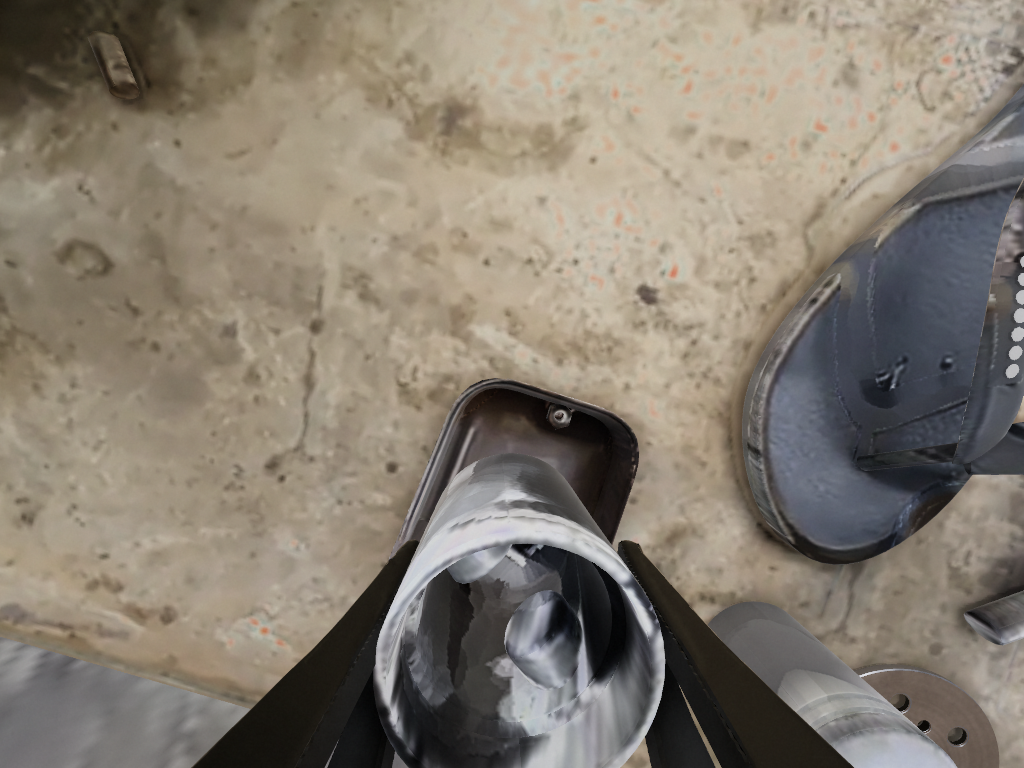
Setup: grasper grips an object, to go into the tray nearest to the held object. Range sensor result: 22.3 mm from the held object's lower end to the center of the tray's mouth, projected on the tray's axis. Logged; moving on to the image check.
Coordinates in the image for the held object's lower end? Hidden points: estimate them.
(506, 525)
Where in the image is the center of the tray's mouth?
(491, 566)
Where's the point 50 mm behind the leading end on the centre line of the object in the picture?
(496, 634)
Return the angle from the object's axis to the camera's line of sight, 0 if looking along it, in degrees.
27°
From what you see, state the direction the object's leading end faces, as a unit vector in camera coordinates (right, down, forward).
[0.02, -0.06, 1.00]
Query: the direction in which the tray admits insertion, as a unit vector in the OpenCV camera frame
[0.02, -0.05, 1.00]
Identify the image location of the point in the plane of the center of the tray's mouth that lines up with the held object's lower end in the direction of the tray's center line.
(507, 501)
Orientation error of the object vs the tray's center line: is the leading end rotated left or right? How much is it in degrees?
0°
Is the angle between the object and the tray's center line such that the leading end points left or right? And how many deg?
0°
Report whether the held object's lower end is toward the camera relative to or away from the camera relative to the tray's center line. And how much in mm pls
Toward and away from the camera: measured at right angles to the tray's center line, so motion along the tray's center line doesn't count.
Toward, 30.6 mm
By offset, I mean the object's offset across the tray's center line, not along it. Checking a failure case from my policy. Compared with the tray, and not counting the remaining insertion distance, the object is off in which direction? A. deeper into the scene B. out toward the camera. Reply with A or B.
B
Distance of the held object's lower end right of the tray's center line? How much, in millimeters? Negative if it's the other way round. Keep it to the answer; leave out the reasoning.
3.9
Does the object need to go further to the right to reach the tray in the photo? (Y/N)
N
